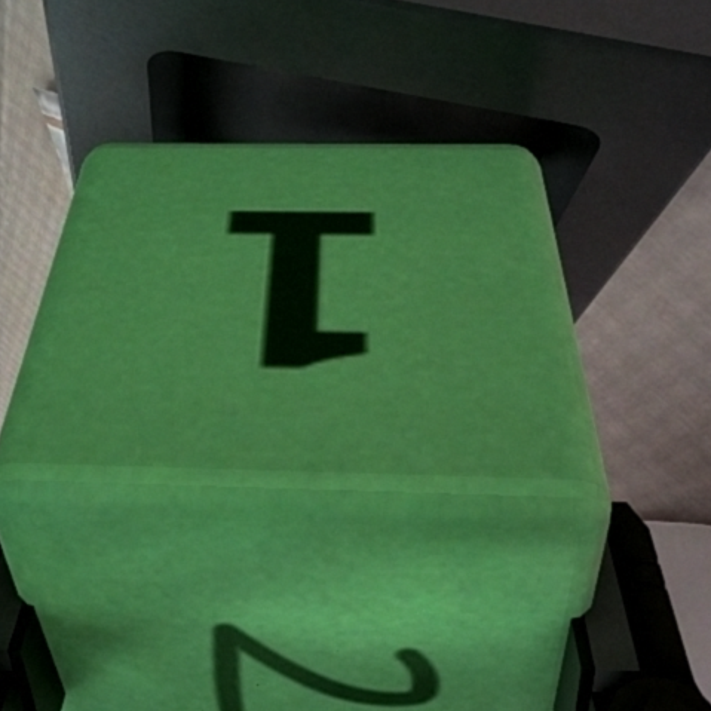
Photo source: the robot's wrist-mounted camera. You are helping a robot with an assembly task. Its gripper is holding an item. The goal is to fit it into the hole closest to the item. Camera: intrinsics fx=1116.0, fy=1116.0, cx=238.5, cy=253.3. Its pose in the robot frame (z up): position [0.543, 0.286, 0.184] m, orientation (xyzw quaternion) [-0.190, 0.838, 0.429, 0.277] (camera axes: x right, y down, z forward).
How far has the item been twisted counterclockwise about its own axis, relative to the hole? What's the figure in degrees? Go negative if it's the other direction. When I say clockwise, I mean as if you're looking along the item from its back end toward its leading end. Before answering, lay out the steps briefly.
Across its leading end, its midline runs from (116, 296) to (520, 302)
Matched to the hole, that would run from (115, 274) to (514, 324)
So it's rolled about 9° counterclockwise
Answer: 9

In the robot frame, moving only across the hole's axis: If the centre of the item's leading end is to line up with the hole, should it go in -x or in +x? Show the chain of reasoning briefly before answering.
Move right ≈ 3.4 mm, along [-0.88, -0.05, -0.47]
Move away from the camera ≈ -1.5 mm, along [0.01, 0.99, -0.13]
x: 3.4 × -0.88 + -1.5 × 0.01 = -3.0 mm
Answer: -x

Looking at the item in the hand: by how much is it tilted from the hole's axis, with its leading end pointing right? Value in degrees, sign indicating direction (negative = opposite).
-6

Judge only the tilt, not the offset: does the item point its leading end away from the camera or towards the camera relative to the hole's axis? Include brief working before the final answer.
If it were straight, the item would be seen about 64° from end-on
It's seen about 43° from end-on
Its back end leans 64 - 43 = 21° towards the camera, so its leading end points away from the camera
Answer: away

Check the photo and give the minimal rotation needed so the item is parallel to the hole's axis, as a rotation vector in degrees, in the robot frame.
[-19, 5, -11]

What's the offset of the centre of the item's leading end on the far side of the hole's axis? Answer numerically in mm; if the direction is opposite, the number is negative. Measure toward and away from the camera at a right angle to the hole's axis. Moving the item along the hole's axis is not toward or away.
1.5

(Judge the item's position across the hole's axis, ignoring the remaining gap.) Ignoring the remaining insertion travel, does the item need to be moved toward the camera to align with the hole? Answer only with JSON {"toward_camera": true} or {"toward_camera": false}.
{"toward_camera": true}

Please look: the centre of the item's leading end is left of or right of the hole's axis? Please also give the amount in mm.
3.4 mm left

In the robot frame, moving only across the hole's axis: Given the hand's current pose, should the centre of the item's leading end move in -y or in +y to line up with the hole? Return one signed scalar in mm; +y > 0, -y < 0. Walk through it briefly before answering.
Move right ≈ 3.4 mm, along [-0.88, -0.05, -0.47]
Move away from the camera ≈ -1.5 mm, along [0.01, 0.99, -0.13]
y: 3.4 × -0.05 + -1.5 × 0.99 = -1.7 mm
Answer: -1.7

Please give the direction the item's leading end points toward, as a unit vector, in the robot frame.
[0.53, 0.25, -0.81]

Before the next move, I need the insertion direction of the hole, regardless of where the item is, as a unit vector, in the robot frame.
[0.48, -0.12, -0.87]

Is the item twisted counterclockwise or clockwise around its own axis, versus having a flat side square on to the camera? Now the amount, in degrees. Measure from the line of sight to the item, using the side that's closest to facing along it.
2° counterclockwise

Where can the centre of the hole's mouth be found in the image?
(350, 205)

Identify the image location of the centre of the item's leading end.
(315, 299)

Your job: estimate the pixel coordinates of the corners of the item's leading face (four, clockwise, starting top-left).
(90, 138), (546, 139), (500, 431), (137, 421)

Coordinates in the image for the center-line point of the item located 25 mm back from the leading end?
(311, 404)

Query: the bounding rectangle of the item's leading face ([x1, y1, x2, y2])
[90, 138, 546, 431]

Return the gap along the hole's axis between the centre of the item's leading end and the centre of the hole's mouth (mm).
19.7

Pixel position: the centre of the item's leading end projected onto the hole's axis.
(334, 299)

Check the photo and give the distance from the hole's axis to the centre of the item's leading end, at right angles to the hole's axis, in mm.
3.7
